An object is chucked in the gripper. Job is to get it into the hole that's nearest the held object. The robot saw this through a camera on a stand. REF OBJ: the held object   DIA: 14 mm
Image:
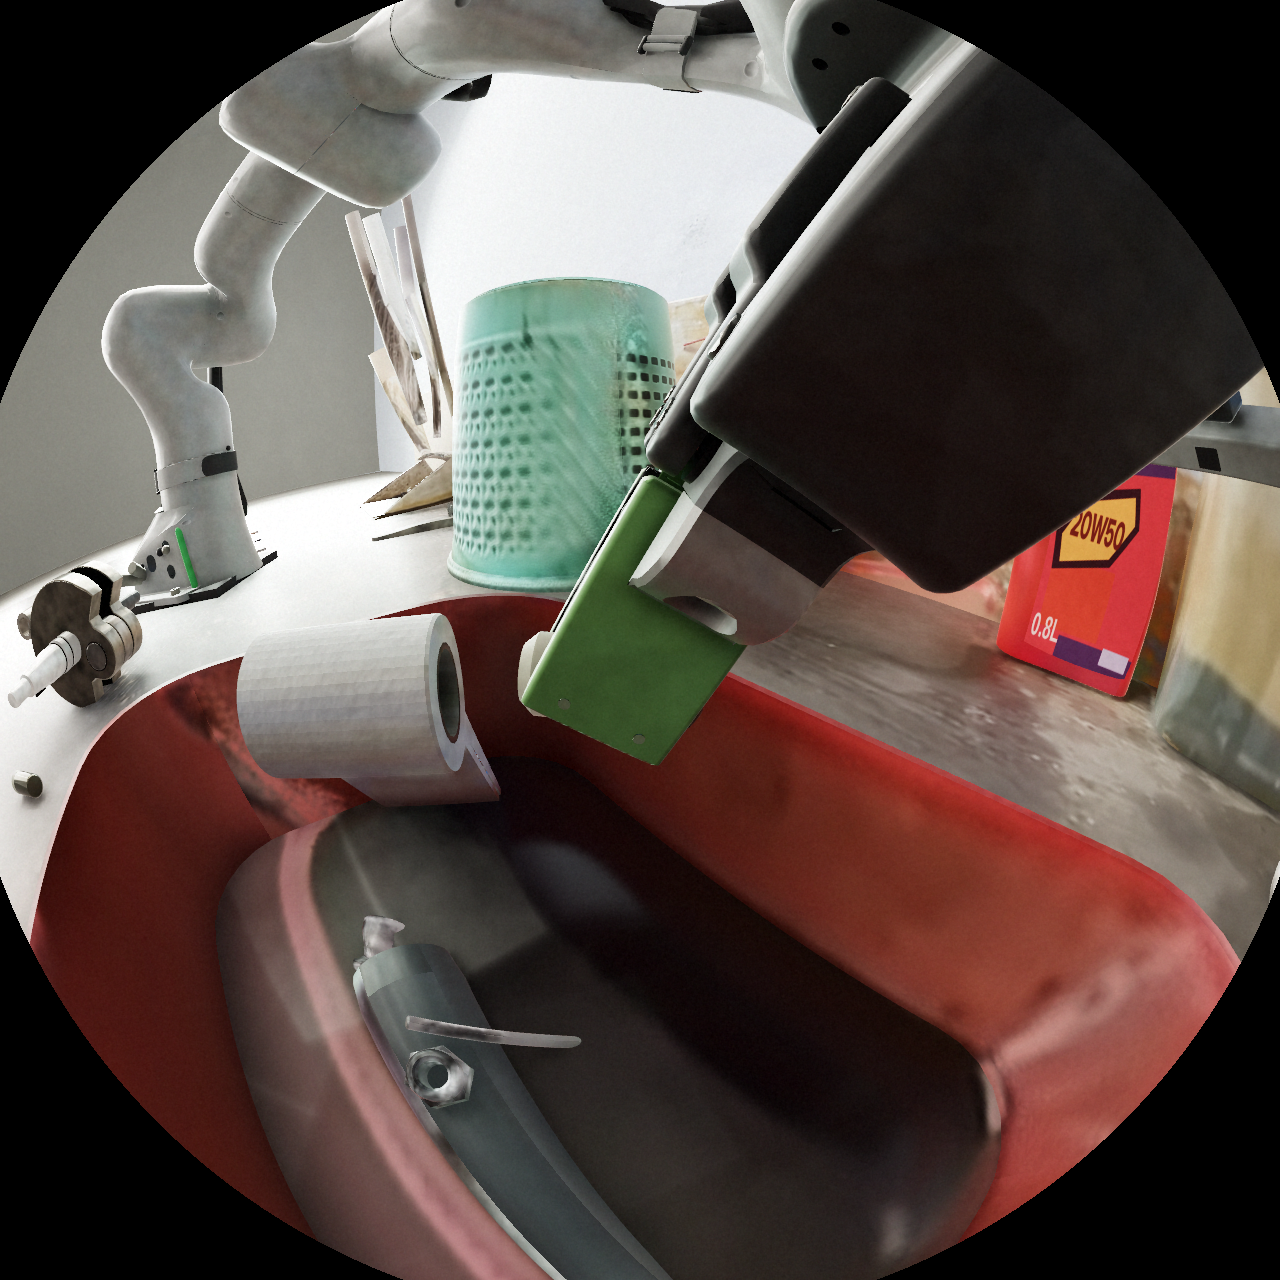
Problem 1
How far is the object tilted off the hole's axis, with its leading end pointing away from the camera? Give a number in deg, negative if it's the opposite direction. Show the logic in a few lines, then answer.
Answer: If it were straight, the object would be seen about 87° from end-on
It's seen about 79° from end-on
Its back end leans 87 - 79 = 8° towards the camera, so its leading end points away from the camera
Answer: 8
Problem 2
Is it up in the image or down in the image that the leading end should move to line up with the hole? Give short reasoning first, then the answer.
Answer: Leading end at (524, 671), hole at (449, 692)
Gap along the axis ≈ 13.1 mm
Pushed straight in, it lands at (448, 678)
Its miss has a component of 14.4 px up in the image
Scale that way ≈ 5.96 px/mm
Offset = 14.4 / 5.96 = 2.4 mm
Answer: down
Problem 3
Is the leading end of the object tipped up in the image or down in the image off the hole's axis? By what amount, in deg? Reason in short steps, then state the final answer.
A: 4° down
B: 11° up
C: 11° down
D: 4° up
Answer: Leading end at (524, 671)
10 mm back along its center line: (583, 677)
If it were straight, that would be at (583, 666)
The difference has a component of 11.2 px down in the image
At about 5.97 px/mm, that's 11.2 / 5.97 = 1.9 mm
Its back end leans asin(1.9 / 10) = 11° that way, so its leading end points up in the image
Answer: B
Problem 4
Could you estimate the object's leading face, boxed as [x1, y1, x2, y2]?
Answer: [515, 634, 531, 709]
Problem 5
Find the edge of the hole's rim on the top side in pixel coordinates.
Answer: (445, 648)
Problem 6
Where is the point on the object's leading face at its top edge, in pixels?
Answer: (527, 634)
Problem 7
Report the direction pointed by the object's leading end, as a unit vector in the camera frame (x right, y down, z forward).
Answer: [-0.99, -0.09, -0.05]
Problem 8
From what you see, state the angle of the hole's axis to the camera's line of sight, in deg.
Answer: 77°
